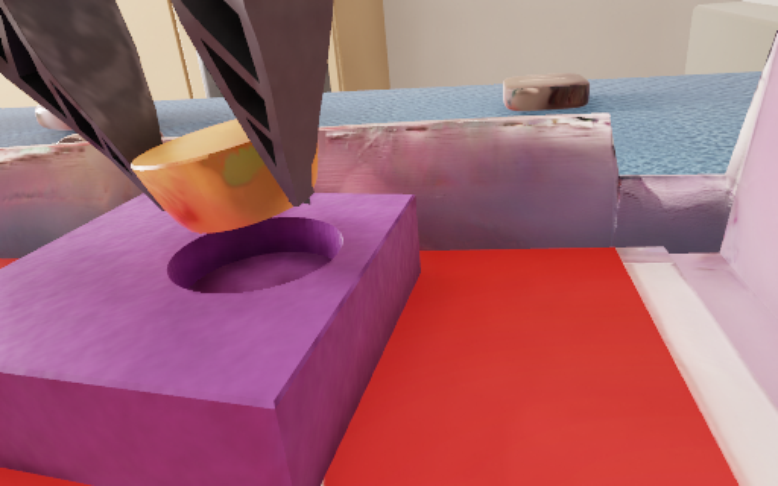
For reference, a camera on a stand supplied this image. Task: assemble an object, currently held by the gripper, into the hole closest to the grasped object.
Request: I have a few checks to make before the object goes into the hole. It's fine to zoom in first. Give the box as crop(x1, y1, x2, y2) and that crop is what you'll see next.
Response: crop(30, 70, 400, 440)
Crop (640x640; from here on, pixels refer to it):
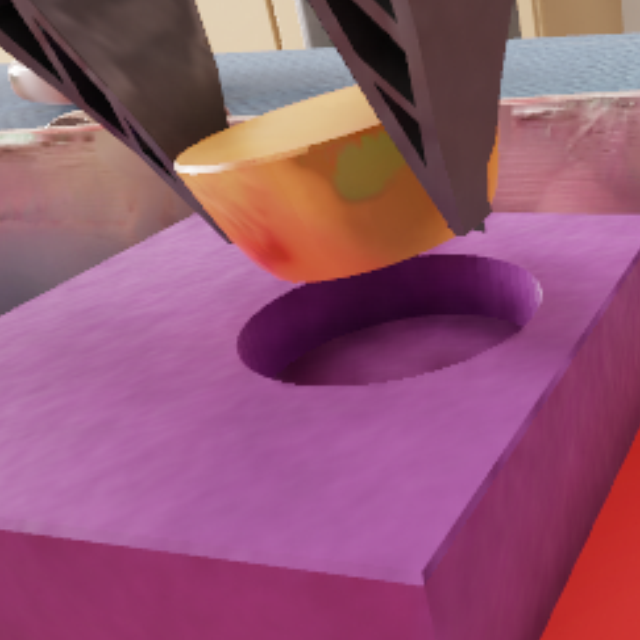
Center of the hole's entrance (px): [392, 311]
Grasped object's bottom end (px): [382, 233]
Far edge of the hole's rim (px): [382, 260]
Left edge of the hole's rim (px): [236, 342]
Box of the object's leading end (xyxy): [263, 188, 498, 286]
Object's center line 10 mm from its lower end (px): [356, 160]
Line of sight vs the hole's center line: 67 deg
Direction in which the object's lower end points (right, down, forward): [0.24, 0.89, 0.39]
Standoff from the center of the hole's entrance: 9.3 mm
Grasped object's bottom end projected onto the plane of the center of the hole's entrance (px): [395, 297]
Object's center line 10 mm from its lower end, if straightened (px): [367, 159]
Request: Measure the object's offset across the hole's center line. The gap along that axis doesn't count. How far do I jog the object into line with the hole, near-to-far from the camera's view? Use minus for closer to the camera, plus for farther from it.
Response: -4.3 mm
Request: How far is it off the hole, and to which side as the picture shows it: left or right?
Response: 0.7 mm to the right
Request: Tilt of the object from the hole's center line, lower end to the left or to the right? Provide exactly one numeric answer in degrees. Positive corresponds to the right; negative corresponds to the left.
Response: 8
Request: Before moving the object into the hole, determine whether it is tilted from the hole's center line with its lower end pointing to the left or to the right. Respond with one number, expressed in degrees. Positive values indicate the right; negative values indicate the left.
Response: 8
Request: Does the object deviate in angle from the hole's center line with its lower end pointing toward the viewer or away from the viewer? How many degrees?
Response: 4 deg toward
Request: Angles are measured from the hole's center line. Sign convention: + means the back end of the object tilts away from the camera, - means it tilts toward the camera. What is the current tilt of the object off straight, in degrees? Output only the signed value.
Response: +4
